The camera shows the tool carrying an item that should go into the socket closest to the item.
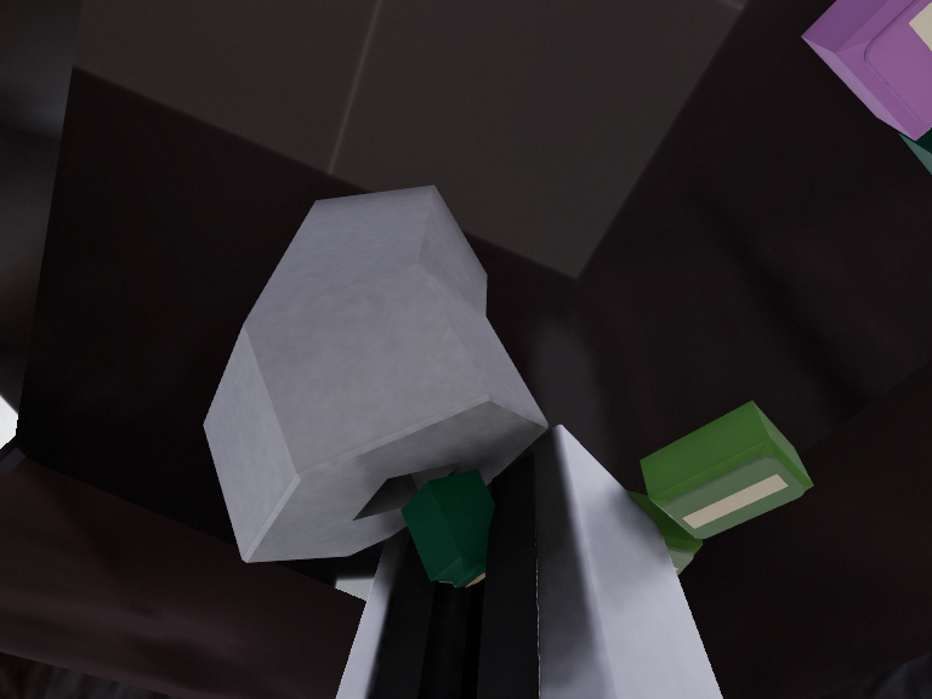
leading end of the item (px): (439, 489)
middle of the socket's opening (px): (407, 491)
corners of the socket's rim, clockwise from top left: (387, 478), (461, 461), (423, 501), (352, 520)
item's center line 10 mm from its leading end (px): (472, 563)
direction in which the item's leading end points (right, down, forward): [-0.42, -0.79, 0.44]
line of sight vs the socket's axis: 73°
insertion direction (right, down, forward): [-0.43, -0.79, 0.44]
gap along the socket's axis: 0.001 m
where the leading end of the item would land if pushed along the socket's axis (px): (435, 481)
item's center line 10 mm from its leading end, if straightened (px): (473, 563)
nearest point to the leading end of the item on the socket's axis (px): (410, 499)
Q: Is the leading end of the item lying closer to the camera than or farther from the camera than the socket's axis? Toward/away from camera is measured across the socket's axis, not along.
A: farther
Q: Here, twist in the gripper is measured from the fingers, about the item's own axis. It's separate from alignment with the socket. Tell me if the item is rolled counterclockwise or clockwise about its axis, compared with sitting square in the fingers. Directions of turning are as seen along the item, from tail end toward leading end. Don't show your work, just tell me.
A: counterclockwise
